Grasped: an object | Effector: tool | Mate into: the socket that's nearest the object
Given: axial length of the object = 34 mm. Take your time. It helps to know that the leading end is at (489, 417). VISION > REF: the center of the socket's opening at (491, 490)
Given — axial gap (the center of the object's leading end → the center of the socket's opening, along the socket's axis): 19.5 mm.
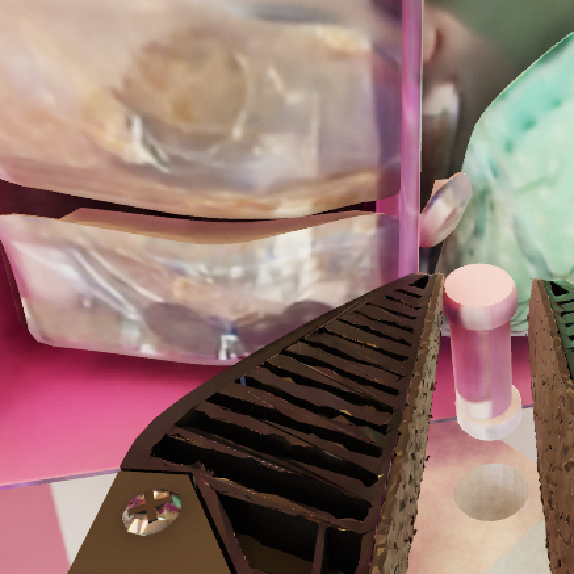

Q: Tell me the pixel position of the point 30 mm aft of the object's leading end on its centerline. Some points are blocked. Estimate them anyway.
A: (488, 298)
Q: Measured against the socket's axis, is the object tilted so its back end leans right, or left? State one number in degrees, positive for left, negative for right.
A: -1.0
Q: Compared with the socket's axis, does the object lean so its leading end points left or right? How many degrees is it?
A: Left, 1.0 degrees
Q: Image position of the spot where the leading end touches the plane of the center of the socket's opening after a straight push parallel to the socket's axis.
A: (491, 489)
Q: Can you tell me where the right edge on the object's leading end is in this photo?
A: (521, 415)
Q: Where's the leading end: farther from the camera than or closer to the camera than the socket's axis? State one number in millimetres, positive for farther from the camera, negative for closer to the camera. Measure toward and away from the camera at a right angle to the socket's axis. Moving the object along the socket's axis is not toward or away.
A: 0.4
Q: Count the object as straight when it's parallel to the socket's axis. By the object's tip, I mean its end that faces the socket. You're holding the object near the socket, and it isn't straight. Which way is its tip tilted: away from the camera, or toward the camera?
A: away
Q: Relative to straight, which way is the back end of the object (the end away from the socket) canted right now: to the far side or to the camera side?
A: Camera side
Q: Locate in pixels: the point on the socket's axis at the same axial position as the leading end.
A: (489, 418)
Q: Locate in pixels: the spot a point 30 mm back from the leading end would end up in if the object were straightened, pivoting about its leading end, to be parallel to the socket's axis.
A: (485, 285)
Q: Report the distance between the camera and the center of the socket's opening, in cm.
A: 15.5 cm
